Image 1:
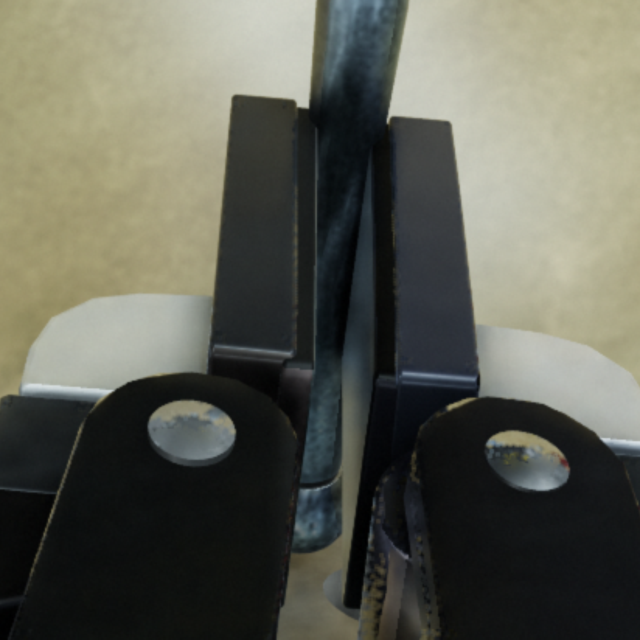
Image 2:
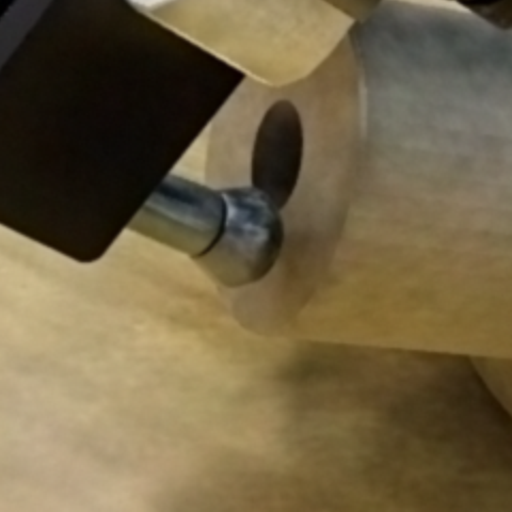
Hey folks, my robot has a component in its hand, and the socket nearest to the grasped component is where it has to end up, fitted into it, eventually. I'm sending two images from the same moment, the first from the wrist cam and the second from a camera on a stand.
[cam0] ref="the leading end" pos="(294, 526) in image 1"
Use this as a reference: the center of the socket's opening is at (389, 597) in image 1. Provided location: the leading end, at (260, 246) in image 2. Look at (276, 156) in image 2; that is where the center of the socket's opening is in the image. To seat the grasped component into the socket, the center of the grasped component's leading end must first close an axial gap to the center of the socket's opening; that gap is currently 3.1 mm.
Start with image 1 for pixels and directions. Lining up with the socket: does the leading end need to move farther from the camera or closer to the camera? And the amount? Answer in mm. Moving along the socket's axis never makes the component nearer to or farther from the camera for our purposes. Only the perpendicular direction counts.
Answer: Closer, 4.8 mm

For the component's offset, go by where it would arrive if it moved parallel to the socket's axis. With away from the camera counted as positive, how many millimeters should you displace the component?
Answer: -4.8 mm

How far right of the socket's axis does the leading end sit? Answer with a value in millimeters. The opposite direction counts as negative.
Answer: -10.0

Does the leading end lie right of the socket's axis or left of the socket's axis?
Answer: Left

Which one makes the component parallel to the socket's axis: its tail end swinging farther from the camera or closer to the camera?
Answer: Farther

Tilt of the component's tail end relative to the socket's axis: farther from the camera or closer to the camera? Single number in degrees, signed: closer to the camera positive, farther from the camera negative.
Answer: 16

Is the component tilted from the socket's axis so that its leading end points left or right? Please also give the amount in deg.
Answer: Right, 1 degree

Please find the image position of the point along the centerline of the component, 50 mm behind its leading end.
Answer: (357, 39)

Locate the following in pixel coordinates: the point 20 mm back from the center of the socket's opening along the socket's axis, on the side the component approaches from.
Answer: (424, 393)

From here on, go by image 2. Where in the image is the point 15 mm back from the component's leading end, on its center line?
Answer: (148, 201)

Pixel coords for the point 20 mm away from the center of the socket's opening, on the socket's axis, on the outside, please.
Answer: (107, 133)

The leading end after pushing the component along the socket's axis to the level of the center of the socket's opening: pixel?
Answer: (285, 249)

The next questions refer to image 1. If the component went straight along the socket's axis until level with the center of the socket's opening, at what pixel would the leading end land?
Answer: (290, 556)
